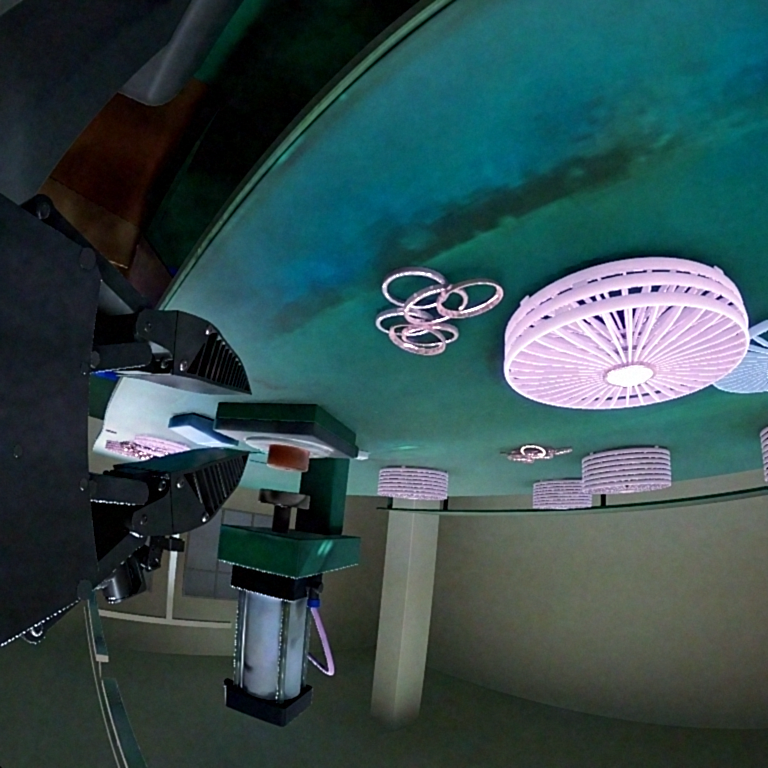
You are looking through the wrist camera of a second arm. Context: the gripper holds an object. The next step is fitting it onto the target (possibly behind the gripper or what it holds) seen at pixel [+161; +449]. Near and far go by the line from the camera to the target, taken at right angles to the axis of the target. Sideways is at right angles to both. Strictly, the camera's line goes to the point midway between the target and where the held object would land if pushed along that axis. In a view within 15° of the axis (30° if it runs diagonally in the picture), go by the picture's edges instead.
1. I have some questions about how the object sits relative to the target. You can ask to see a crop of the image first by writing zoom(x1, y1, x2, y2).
zoom(100, 400, 200, 500)
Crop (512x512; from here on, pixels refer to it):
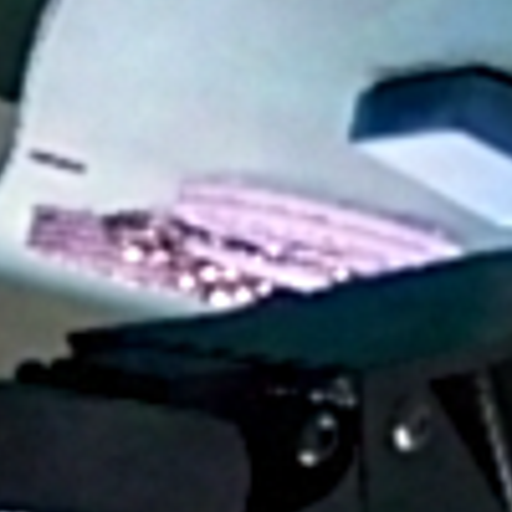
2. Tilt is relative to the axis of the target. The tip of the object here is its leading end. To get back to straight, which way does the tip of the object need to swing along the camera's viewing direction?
Away from the camera
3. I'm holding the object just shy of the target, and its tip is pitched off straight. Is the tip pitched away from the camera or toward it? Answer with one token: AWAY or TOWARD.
TOWARD
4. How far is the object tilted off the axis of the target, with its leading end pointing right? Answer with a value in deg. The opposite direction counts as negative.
3
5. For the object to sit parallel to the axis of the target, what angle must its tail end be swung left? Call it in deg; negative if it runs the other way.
-3
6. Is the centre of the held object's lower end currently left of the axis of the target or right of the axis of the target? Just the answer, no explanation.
right
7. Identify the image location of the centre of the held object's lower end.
[332, 274]
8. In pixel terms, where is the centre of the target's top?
[313, 255]
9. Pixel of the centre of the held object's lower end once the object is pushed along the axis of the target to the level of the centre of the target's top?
[335, 257]
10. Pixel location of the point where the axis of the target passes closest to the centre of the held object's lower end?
[310, 272]
